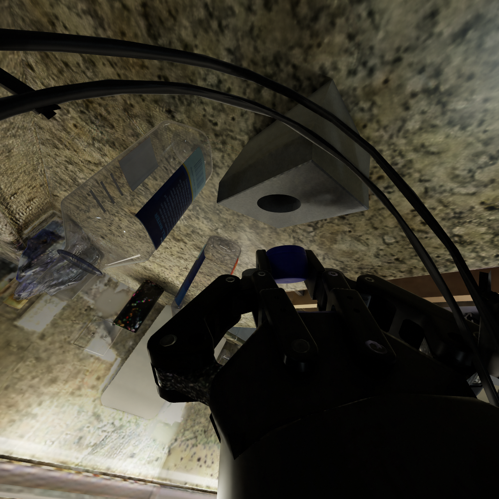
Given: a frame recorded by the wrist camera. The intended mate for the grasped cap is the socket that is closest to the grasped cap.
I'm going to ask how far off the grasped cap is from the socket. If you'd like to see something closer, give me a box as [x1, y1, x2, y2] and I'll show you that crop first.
[200, 190, 350, 340]
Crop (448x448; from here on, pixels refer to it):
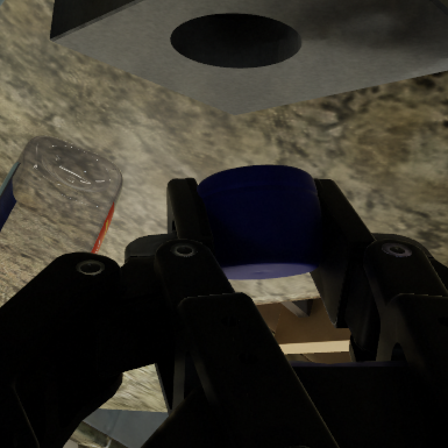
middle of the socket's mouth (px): (235, 43)
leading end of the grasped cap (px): (253, 181)
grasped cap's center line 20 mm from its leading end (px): (261, 258)
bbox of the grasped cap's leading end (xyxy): [195, 162, 312, 197]
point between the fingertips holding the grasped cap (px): (247, 213)
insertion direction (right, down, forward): [0.09, -0.98, 0.20]
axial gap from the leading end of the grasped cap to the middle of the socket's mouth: 31.5 mm
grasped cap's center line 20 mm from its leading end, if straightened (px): (249, 259)
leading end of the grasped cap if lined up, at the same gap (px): (226, 167)
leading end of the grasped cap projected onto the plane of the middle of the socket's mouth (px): (260, 66)

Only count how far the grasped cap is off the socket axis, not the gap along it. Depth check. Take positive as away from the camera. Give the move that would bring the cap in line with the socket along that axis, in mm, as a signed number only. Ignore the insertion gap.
-13.9

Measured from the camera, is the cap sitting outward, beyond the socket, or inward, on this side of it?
Outward

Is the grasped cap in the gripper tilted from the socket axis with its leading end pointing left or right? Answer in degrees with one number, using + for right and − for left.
-8

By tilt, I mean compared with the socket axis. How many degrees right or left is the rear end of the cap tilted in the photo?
8° right.

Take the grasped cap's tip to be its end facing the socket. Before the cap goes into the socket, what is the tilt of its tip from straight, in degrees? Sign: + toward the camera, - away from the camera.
-5°
